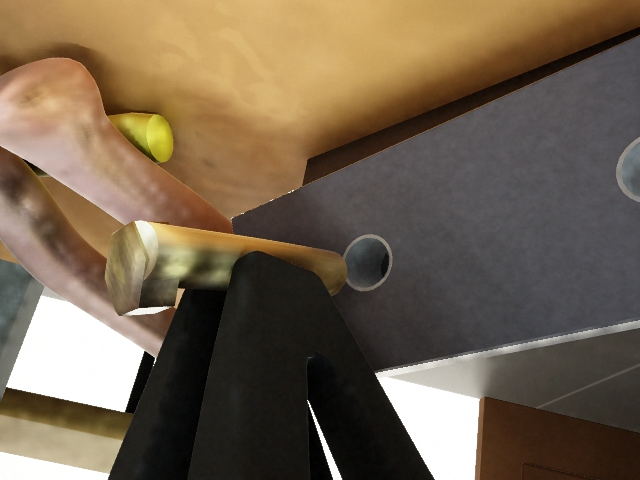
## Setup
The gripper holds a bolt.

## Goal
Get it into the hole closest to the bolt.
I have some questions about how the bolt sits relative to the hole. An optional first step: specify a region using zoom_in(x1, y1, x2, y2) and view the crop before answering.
zoom_in(150, 160, 470, 480)
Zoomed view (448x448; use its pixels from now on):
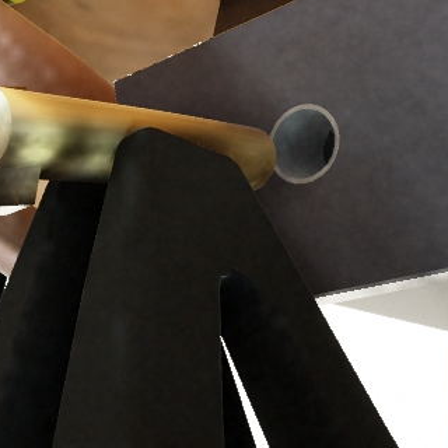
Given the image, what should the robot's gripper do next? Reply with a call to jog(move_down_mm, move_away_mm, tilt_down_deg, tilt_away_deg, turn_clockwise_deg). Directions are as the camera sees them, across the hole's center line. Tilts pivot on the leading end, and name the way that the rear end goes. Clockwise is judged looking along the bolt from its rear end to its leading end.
jog(-2.6, -0.2, 1, 4, 0)
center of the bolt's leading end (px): [251, 160]
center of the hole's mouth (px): [302, 143]
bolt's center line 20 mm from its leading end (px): [135, 148]
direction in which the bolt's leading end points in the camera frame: [0.60, 0.10, 0.79]
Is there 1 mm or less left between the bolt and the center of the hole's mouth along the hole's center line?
no
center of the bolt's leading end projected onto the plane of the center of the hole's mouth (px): [300, 164]
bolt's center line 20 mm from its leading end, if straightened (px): [124, 151]
